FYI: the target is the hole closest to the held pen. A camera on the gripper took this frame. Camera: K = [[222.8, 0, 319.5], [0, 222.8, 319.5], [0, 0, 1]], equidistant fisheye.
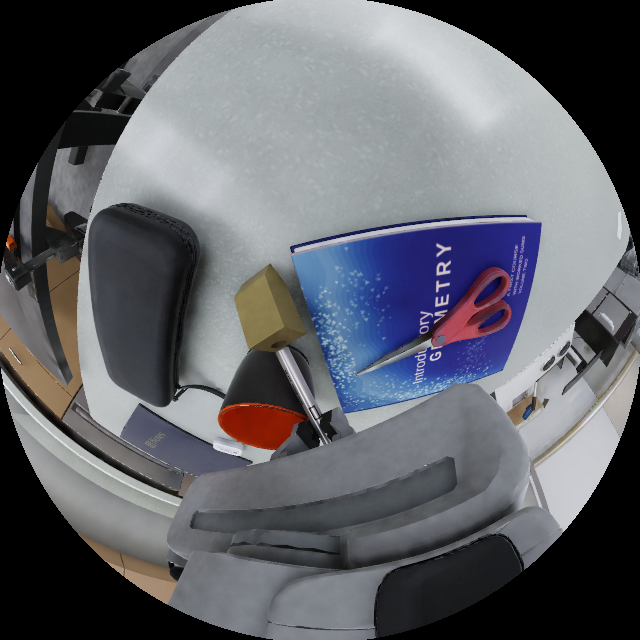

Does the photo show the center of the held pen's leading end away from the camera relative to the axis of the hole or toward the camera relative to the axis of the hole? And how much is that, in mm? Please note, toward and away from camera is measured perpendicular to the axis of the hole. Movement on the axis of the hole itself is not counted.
Unclear from this view: probably between 1.0 mm away and 11.0 mm away. A closer look or another angle would help.

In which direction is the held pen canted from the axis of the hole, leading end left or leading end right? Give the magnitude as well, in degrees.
Left, 5 deg

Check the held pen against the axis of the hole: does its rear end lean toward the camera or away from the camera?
Away

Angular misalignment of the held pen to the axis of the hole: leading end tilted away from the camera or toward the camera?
Toward
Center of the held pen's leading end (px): [281, 349]
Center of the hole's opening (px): [278, 344]
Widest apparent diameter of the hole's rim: 16 px
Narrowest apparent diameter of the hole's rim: 5 px
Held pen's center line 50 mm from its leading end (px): [311, 407]
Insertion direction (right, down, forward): [-0.40, -0.85, 0.35]
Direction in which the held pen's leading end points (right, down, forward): [-0.45, -0.87, 0.18]
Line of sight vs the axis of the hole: 71 deg
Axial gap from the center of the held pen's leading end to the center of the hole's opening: 2.8 mm
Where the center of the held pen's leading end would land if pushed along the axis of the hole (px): [280, 345]
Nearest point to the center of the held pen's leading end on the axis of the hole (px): [279, 347]
